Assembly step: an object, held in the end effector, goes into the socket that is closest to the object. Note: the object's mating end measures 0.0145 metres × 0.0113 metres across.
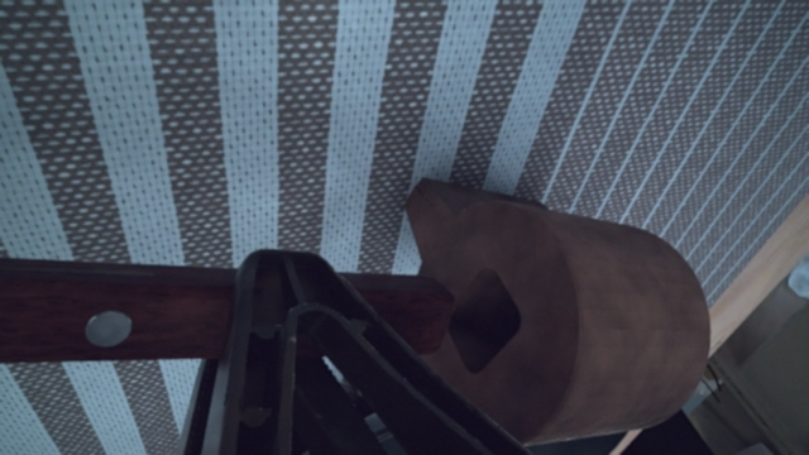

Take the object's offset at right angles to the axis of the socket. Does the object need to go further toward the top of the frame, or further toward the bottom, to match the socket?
Further toward the bottom
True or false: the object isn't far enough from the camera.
False
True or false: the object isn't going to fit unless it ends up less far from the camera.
True
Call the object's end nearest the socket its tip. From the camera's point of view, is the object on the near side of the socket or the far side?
The far side.
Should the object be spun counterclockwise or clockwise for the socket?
Clockwise
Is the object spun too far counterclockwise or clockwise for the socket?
Counterclockwise
